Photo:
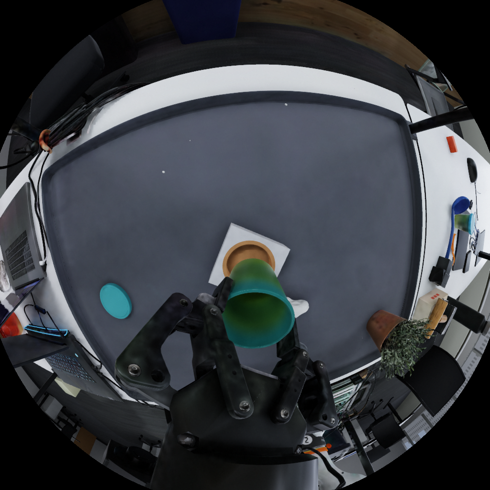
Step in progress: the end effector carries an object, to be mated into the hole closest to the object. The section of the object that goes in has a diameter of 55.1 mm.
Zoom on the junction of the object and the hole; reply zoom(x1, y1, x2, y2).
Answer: zoom(200, 230, 320, 350)
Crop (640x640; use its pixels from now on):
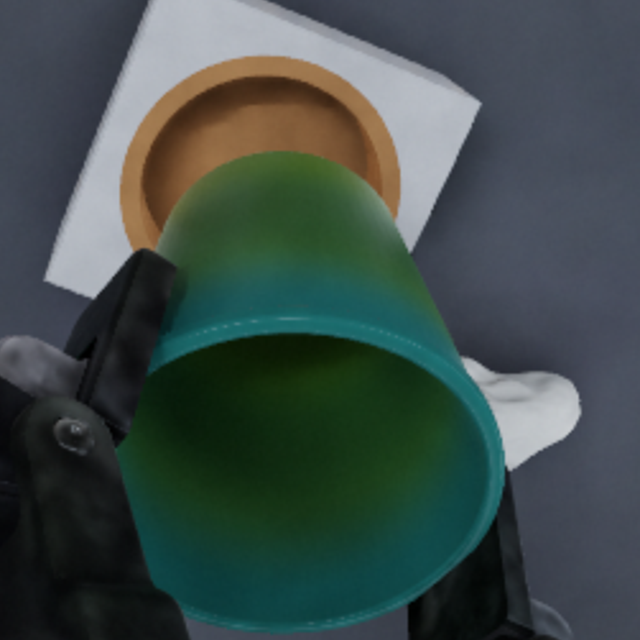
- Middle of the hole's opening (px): (262, 196)
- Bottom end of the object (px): (279, 257)
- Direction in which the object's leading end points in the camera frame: [0.02, -0.31, 0.95]
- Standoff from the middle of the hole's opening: 28.0 mm
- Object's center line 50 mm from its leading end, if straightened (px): (312, 367)
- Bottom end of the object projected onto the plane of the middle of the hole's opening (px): (267, 213)
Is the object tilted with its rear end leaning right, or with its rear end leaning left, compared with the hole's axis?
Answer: Left
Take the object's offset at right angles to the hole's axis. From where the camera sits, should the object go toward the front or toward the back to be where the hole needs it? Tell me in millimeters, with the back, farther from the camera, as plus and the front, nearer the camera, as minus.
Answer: -4.8 mm
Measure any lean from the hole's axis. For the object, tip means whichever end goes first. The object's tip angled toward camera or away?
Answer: toward
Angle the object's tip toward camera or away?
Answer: away
